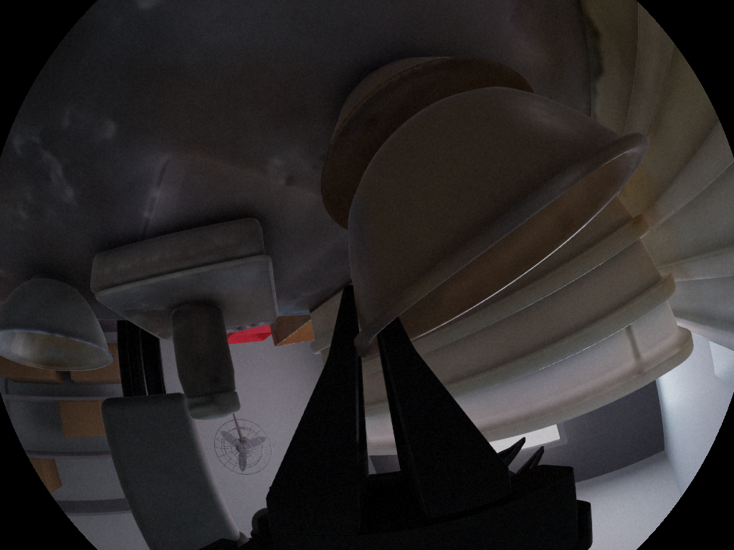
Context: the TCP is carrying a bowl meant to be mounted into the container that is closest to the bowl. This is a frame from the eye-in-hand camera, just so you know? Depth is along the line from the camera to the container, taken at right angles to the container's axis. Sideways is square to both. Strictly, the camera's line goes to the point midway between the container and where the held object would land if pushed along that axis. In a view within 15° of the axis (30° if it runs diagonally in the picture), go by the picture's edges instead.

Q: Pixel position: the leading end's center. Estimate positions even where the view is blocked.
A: [446, 176]
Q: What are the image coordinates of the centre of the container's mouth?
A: [441, 167]
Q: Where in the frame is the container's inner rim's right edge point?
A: [535, 111]
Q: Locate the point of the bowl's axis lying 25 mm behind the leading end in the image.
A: [476, 213]
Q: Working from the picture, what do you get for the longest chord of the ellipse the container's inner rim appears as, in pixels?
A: 232
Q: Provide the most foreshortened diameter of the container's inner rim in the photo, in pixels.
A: 146
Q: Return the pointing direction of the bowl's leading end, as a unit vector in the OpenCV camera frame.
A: [-0.44, -0.83, 0.35]
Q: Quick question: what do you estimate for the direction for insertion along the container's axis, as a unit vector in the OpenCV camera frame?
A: [-0.33, -0.88, 0.35]
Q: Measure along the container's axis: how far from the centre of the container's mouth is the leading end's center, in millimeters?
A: 13.2 mm
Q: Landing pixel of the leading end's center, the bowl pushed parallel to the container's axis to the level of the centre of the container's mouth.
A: [434, 158]
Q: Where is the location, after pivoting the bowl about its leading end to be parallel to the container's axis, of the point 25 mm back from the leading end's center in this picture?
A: [471, 215]
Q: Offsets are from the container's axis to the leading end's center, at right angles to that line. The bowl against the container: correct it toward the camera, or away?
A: away
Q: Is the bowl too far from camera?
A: No
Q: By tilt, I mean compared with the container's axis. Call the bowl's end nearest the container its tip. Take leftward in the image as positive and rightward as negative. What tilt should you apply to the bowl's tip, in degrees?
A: -6°
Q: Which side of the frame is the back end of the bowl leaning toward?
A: Right
